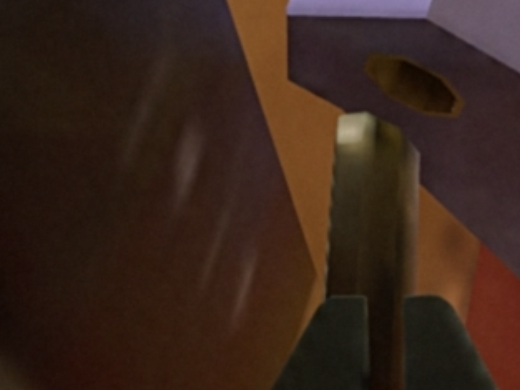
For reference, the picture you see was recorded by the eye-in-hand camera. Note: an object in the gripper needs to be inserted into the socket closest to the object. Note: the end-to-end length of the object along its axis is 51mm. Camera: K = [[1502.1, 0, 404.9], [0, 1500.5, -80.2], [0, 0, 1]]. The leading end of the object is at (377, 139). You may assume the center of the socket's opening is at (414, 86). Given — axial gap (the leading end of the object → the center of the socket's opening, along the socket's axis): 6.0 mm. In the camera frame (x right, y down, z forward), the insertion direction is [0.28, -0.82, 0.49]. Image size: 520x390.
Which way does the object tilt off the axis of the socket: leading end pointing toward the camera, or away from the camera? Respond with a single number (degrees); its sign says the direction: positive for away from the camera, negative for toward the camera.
18
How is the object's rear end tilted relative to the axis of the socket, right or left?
Right
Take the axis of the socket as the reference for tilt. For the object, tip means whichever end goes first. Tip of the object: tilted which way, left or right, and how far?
12° to the left
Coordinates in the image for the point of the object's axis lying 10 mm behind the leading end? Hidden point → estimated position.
(372, 234)
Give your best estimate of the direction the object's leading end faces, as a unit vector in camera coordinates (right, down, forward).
[0.03, -0.69, 0.73]
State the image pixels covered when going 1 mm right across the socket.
11.1
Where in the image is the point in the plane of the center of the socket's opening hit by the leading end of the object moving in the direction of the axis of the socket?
(396, 79)
